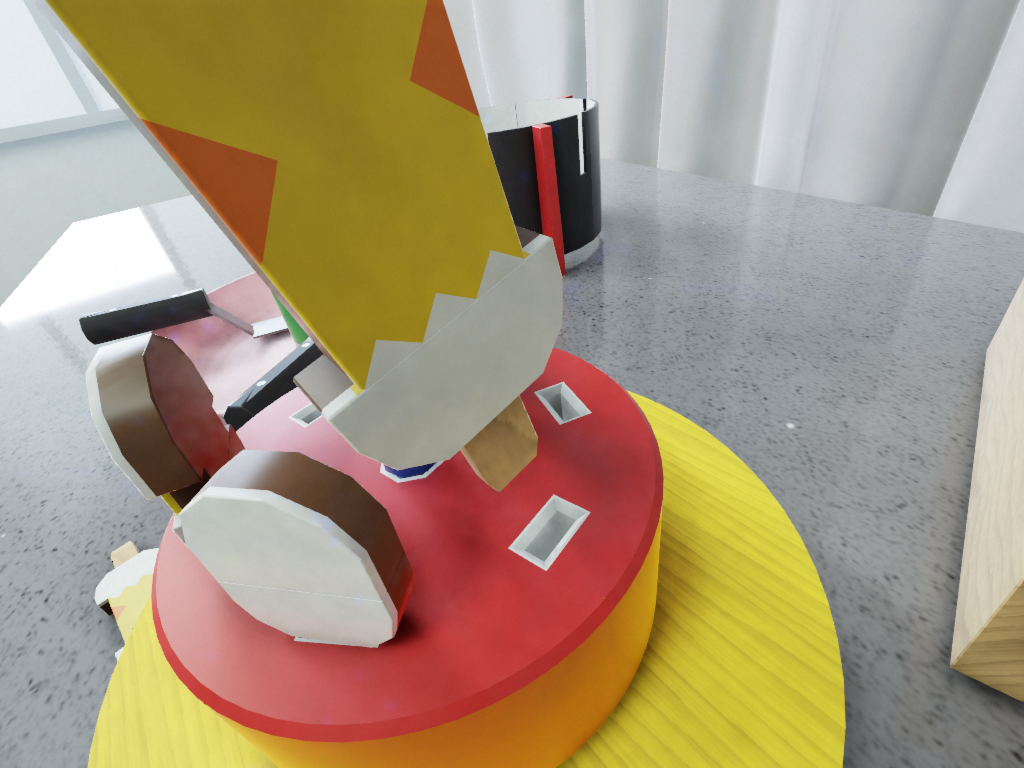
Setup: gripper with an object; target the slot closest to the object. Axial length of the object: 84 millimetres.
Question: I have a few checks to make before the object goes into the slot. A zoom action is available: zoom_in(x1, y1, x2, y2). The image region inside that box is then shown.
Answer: zoom_in(310, 258, 820, 768)
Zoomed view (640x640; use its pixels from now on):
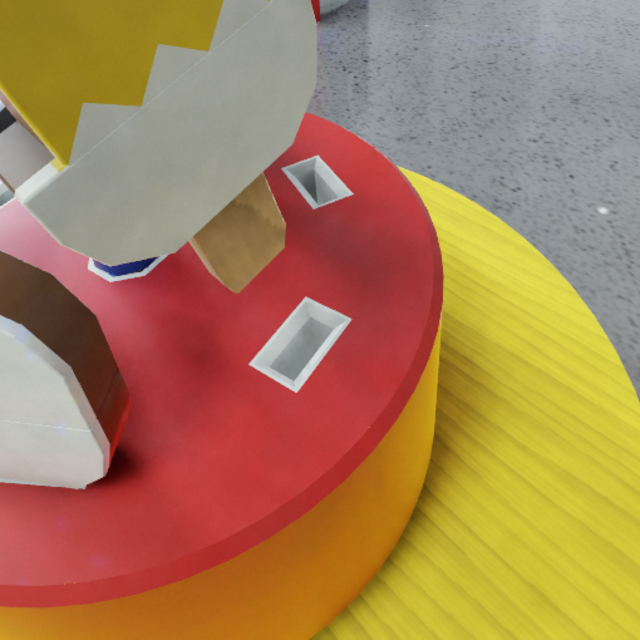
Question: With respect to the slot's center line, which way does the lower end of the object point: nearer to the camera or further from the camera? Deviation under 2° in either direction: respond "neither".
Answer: Further
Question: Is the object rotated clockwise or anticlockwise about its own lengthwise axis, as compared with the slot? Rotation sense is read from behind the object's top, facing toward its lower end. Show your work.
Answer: Across its lower end, its midline runs from (231,293) to (284,242)
Matched to the slot, that would run from (237,297) to (278,238)
So it's rolled about 12° clockwise
So: Clockwise
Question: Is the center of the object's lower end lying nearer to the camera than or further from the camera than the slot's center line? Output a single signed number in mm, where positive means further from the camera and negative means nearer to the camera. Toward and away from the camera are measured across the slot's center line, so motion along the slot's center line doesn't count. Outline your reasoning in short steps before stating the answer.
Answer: Lower end at (258,267), slot at (301,341)
Gap along the axis ≈ 23.2 mm
Pushed straight in, it lands at (281,392)
Its miss has a component of 47.3 px nearer to the camera
Scale that way ≈ 6.37 px/mm
Offset = 47.3 / 6.37 = 7.4 mm
So: -7.4
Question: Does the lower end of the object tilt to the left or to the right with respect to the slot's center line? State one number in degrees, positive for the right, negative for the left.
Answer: +10
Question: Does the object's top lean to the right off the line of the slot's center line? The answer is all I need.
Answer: No
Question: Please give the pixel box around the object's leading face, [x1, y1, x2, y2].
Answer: [227, 239, 288, 297]
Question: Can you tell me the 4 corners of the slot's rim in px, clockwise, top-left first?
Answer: (307,304), (341,321), (294,382), (259,362)
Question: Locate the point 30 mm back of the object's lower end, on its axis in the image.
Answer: (145,59)
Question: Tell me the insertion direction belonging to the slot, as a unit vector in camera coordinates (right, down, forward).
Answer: [0.13, 0.80, 0.58]
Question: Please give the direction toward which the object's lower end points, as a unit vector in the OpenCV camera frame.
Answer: [0.28, 0.63, 0.72]
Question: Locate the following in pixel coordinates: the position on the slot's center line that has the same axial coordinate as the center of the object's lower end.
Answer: (284,217)
